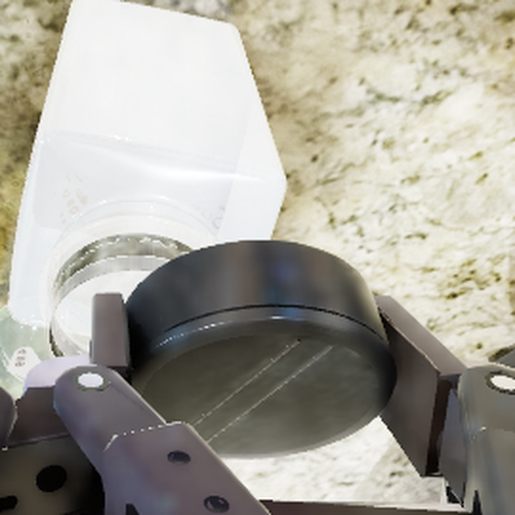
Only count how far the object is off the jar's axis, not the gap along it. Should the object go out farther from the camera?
Yes
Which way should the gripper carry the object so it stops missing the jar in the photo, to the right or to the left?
It should carry it to the left.
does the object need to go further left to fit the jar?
yes
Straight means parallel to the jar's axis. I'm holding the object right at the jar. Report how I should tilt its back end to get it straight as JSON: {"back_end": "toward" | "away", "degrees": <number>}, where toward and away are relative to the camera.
{"back_end": "toward", "degrees": 12}
